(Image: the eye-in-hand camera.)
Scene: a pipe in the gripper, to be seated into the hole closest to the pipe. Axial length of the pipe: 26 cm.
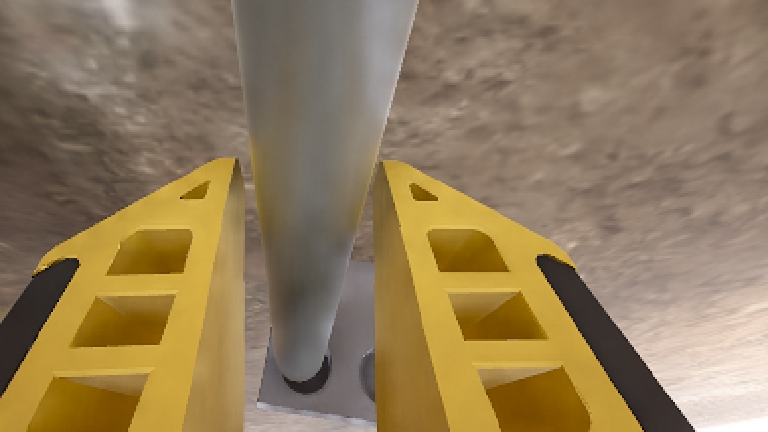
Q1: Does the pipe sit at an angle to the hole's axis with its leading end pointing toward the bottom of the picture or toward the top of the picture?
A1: Up
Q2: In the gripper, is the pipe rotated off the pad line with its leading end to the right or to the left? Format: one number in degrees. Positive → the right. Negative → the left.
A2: -1.1
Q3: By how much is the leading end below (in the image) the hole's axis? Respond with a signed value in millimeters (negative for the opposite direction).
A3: -4.4
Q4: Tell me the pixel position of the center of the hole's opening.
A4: (306, 362)
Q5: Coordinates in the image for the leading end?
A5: (299, 352)
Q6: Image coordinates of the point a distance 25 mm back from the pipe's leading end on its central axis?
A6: (300, 339)
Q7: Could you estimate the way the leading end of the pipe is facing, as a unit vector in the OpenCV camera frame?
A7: [-0.06, 0.62, 0.78]
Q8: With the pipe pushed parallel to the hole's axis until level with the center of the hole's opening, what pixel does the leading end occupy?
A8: (299, 352)
